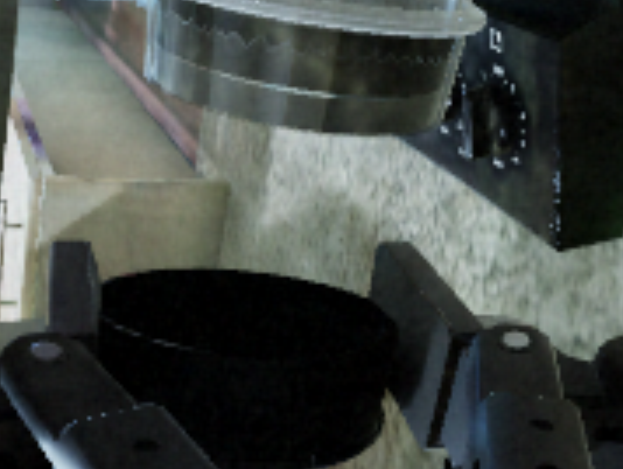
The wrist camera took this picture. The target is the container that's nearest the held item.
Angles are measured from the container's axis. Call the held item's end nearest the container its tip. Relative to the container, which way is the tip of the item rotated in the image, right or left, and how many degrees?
Left, 4 degrees

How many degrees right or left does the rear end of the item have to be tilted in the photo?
4° left.
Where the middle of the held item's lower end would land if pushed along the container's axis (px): (277,88)
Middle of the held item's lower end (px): (242,307)

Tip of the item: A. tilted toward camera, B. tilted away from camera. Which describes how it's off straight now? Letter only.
B

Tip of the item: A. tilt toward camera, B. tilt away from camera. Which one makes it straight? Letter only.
A
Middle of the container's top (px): (294,90)
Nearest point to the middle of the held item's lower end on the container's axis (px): (257,308)
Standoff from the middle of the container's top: 39 mm
